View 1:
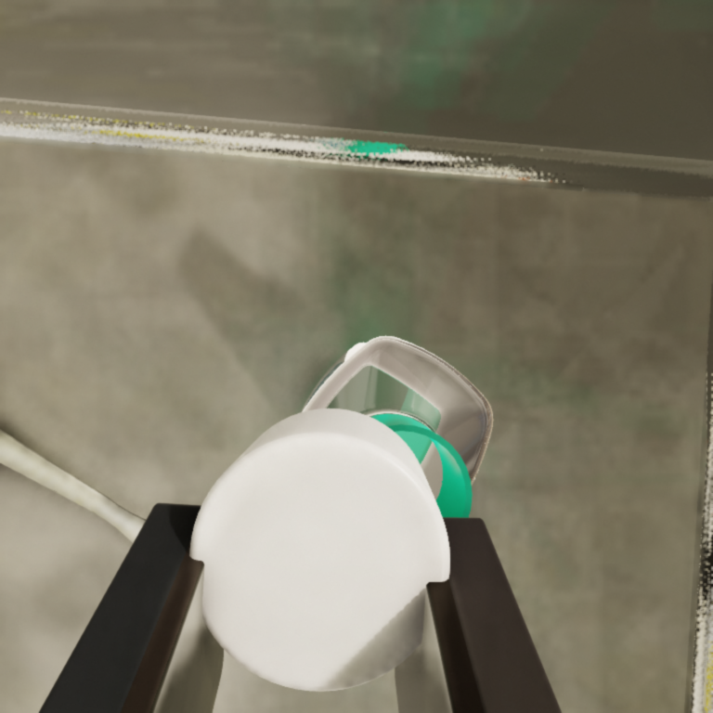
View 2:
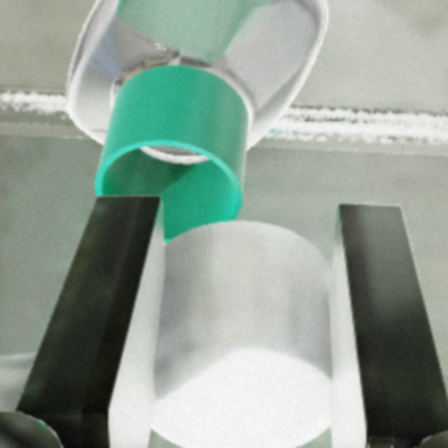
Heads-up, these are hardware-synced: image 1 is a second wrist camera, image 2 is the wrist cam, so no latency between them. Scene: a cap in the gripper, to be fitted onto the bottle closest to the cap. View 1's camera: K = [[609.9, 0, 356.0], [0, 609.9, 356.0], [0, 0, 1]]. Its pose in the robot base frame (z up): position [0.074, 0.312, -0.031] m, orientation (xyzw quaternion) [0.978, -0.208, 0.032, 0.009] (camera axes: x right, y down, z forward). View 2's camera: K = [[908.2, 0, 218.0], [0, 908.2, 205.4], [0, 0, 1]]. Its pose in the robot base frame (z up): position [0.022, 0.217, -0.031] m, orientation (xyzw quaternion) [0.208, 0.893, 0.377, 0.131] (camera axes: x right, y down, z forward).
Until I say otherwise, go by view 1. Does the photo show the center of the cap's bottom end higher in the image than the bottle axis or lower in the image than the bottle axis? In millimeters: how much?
Higher, 2.0 mm

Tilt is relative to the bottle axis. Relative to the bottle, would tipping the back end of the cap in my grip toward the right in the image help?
Yes

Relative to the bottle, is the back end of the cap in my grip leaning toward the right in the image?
No

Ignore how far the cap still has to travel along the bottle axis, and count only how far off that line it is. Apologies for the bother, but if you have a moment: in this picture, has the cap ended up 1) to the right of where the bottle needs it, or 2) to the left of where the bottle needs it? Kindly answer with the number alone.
2

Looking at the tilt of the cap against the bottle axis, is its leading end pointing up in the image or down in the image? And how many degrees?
Up, 1°
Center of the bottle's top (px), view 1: (401, 496)
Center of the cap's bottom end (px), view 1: (329, 507)
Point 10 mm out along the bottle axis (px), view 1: (412, 515)
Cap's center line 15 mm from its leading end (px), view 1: (321, 552)
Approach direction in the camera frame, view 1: [-0.07, 0.00, 1.00]
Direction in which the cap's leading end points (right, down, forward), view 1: [0.01, -0.03, 1.00]
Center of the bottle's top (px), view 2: (168, 194)
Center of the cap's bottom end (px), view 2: (238, 283)
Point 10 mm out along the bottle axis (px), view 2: (159, 250)
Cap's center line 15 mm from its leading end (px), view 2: (239, 384)
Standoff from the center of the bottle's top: 13.6 mm
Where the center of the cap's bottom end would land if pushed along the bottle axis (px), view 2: (244, 205)
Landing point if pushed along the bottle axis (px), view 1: (327, 483)
